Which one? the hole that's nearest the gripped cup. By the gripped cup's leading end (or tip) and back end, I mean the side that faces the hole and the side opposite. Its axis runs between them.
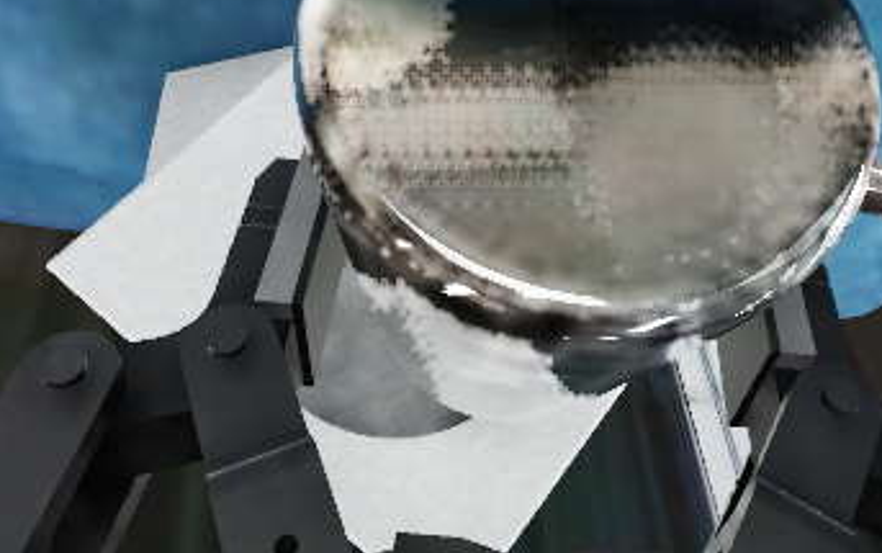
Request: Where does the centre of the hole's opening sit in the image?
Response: (402, 281)
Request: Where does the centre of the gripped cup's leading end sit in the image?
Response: (512, 279)
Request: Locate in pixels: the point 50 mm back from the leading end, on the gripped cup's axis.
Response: (548, 175)
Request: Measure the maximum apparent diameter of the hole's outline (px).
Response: 305 px
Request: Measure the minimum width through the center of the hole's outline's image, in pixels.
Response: 290 px
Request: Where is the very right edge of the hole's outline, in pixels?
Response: (551, 306)
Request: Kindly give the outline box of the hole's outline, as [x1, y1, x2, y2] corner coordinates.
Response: [246, 146, 550, 437]
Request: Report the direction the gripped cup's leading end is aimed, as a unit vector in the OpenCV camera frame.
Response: [-0.13, 0.44, 0.89]
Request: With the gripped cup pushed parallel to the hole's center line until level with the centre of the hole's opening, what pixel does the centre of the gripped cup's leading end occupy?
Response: (503, 303)
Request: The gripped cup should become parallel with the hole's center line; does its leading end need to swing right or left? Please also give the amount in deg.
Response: 0°
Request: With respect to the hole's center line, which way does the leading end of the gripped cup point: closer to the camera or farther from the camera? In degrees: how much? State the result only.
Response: 0°
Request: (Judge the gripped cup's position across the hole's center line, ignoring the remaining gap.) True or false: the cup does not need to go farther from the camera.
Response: False
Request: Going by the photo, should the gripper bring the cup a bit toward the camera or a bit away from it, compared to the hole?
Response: A bit away from the camera, 1.3 mm.
